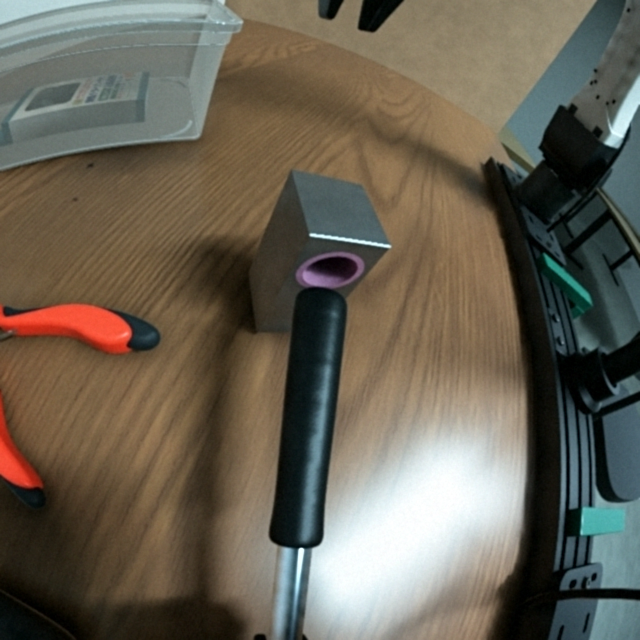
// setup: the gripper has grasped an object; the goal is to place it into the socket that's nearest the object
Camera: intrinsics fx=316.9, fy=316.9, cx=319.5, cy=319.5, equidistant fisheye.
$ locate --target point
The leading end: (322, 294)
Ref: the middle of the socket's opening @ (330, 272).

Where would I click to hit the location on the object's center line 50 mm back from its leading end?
(306, 436)
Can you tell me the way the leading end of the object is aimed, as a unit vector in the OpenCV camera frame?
[0.10, -0.89, 0.44]
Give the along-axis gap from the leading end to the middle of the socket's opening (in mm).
7.7 mm
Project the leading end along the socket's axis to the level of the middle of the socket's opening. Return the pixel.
(317, 276)
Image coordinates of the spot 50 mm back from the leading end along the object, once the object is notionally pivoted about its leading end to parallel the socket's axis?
(358, 433)
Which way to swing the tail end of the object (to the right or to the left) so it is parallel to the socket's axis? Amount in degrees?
Right, 18°
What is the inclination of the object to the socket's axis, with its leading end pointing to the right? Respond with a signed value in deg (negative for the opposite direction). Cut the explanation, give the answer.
18
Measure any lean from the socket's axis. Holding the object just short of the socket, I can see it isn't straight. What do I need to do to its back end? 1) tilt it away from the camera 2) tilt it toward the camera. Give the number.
1
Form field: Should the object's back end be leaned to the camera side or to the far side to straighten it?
The back end should be leaned 3° to the far side.
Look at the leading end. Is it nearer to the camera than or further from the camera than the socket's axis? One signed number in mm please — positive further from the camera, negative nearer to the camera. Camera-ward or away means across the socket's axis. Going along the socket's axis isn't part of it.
0.7
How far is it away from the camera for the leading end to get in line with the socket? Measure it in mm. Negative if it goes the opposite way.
-0.7
